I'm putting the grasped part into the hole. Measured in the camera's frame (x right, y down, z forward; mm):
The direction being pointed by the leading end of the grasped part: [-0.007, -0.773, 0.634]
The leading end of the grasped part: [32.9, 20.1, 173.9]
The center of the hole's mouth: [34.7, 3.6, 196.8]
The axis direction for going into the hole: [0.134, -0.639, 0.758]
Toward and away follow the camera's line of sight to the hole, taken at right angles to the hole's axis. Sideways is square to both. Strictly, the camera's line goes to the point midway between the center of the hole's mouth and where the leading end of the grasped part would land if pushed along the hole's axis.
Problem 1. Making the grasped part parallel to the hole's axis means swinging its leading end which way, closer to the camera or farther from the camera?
farther

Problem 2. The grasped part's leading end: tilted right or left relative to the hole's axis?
left

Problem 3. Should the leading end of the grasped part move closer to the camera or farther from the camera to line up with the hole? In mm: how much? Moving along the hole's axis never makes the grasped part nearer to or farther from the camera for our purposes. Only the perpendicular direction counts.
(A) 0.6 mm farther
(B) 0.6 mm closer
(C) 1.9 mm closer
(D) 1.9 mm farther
D

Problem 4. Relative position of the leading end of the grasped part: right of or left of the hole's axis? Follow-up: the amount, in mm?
right, 2.2 mm
